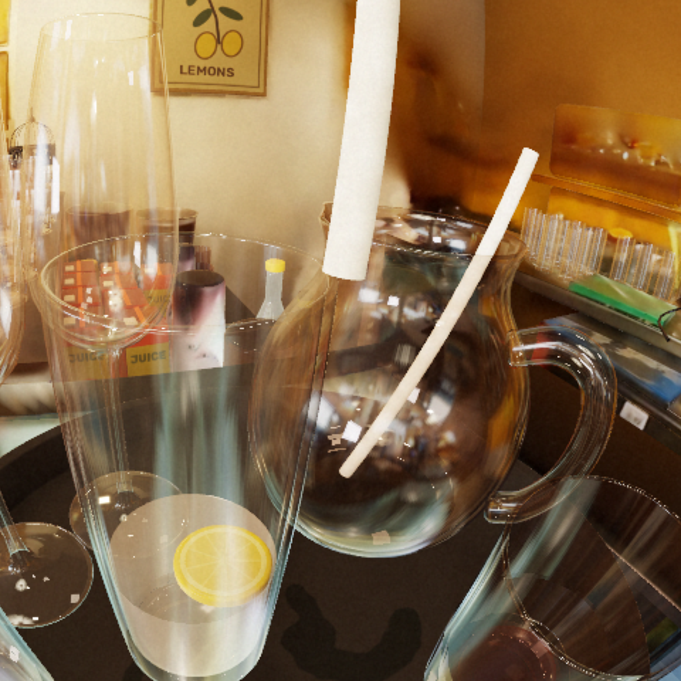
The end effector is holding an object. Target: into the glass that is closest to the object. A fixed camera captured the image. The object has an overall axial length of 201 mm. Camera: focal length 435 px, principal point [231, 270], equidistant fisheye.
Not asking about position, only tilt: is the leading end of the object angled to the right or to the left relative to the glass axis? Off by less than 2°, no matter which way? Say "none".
Left
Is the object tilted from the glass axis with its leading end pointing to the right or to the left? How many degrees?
Left, 5°
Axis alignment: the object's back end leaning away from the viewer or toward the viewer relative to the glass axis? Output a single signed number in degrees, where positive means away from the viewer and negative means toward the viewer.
7
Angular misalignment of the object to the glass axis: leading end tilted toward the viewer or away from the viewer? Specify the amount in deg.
Toward, 7°
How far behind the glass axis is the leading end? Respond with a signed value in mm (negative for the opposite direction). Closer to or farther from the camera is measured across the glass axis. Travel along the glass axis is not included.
-8
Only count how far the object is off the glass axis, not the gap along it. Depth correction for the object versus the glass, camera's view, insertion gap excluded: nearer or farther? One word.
farther
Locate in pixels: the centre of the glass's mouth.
[187, 266]
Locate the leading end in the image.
[343, 274]
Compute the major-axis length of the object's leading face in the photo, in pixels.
43 px
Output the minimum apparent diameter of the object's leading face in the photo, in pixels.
8 px
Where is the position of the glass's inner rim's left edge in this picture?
[61, 259]
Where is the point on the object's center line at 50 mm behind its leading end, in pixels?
[378, 7]
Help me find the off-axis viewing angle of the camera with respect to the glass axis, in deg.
72°
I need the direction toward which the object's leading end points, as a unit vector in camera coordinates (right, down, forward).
[-0.13, 0.97, 0.22]
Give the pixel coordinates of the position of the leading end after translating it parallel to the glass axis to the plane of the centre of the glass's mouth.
[342, 289]
